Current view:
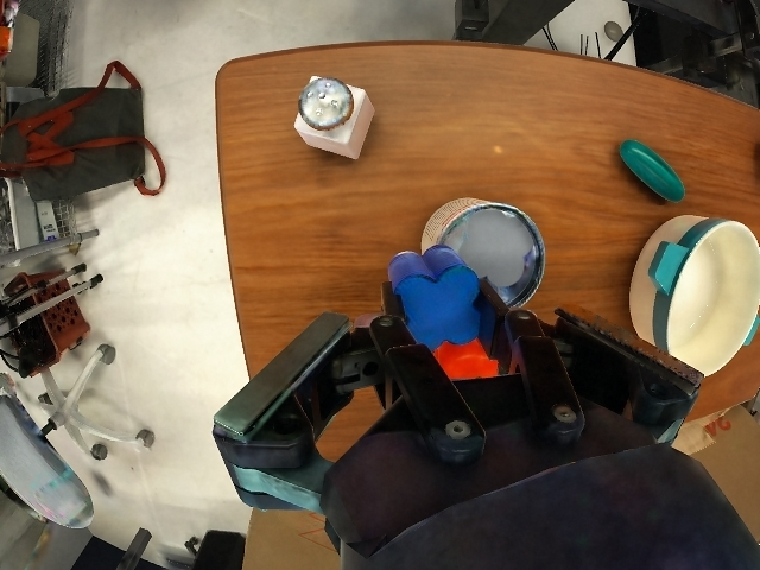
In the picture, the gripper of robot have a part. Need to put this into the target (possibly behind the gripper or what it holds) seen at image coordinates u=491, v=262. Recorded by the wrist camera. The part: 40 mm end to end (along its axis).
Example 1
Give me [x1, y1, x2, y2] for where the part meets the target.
[250, 70, 660, 480]
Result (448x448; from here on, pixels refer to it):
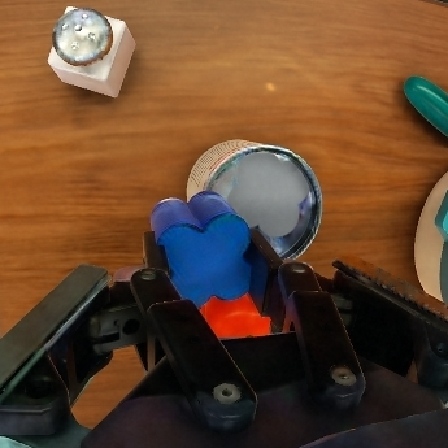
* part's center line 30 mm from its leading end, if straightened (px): [201, 251]
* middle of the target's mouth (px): [263, 210]
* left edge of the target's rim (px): [205, 210]
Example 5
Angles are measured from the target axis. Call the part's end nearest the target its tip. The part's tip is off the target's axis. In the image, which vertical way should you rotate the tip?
Down
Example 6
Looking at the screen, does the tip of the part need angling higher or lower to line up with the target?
Lower
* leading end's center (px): [192, 231]
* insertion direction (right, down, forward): [0.00, -0.27, 0.96]
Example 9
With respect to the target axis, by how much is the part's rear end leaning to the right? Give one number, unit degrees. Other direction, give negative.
1.8
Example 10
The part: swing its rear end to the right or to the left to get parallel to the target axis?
left
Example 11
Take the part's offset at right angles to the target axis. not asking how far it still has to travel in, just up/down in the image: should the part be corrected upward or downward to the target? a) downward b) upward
b
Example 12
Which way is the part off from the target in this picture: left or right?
left
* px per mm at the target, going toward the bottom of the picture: 2.0
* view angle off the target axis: 21.1°
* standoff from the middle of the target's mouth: 2.7 mm
